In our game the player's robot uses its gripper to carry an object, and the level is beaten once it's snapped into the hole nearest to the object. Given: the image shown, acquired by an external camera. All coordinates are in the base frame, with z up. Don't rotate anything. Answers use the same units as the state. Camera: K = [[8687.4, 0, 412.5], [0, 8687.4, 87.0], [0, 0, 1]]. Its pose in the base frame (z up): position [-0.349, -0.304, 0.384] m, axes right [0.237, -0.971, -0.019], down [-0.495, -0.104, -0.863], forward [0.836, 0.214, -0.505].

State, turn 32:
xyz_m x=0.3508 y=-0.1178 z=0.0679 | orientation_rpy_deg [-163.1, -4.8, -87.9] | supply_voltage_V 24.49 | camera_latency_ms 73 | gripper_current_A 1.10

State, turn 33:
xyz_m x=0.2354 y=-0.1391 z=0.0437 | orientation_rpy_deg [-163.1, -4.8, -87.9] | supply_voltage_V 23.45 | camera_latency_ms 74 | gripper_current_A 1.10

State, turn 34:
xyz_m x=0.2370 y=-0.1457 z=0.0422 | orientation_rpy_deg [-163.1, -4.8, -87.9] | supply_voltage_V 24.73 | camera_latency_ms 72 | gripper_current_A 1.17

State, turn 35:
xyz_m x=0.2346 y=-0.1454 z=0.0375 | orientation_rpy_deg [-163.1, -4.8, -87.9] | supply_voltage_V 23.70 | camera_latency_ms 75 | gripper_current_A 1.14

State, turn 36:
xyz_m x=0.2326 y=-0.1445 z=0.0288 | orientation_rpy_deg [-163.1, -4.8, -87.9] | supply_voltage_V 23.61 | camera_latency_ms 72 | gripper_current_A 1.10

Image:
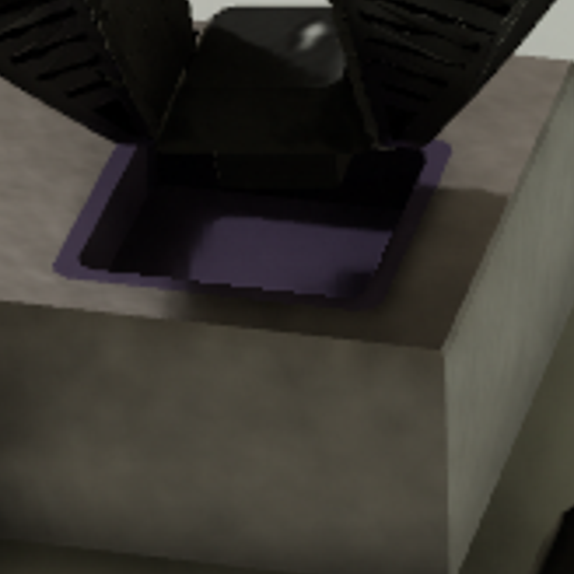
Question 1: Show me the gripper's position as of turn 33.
x=0.2354 y=-0.1391 z=0.0437

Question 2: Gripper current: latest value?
1.10 A

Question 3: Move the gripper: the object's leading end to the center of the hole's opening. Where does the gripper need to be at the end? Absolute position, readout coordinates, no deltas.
x=0.2298 y=-0.1421 z=0.0254
